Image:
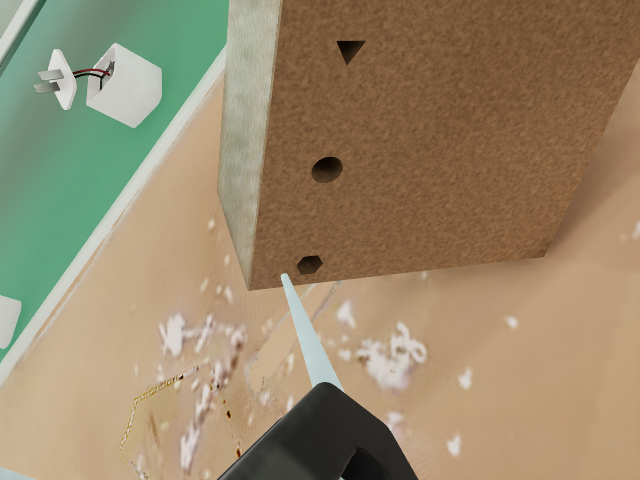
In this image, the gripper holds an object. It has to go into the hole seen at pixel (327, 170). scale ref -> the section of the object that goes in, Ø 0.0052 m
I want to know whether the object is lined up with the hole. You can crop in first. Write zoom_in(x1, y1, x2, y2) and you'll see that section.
zoom_in(20, 100, 380, 460)
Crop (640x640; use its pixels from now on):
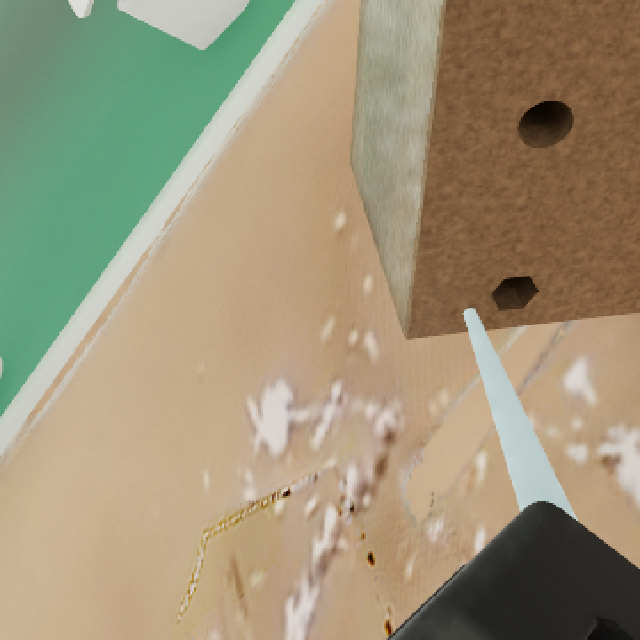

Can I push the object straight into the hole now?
No. Move the object 16.2 mm right and 8.5 mm towards the camera. Then push it straight in.
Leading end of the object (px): [469, 312]
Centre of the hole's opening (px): [545, 124]
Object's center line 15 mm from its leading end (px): [507, 412]
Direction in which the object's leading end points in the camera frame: [-0.30, -0.65, 0.70]
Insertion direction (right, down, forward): [-0.29, -0.67, 0.69]
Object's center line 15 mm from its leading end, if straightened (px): [506, 414]
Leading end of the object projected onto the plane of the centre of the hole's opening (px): [438, 228]
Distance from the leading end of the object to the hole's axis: 18.4 mm
